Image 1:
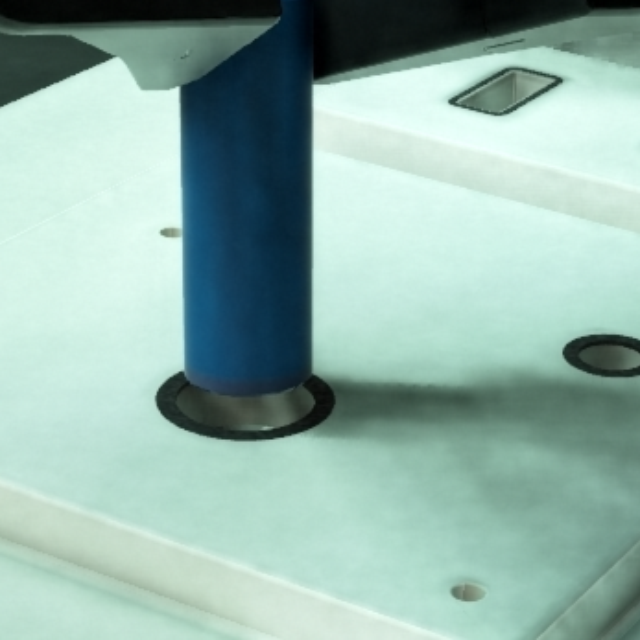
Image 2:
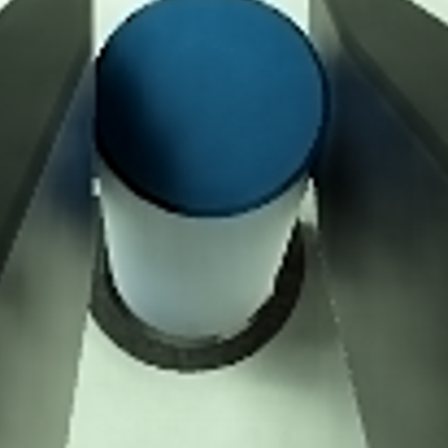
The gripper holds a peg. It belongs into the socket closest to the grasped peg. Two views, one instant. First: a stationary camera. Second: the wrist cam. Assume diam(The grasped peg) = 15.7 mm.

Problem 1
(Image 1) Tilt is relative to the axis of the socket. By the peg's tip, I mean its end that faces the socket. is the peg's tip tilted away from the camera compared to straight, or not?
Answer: no
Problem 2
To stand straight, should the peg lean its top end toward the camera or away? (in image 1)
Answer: toward
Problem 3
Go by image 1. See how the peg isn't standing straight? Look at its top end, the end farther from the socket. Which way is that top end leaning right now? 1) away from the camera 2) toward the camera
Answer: 1
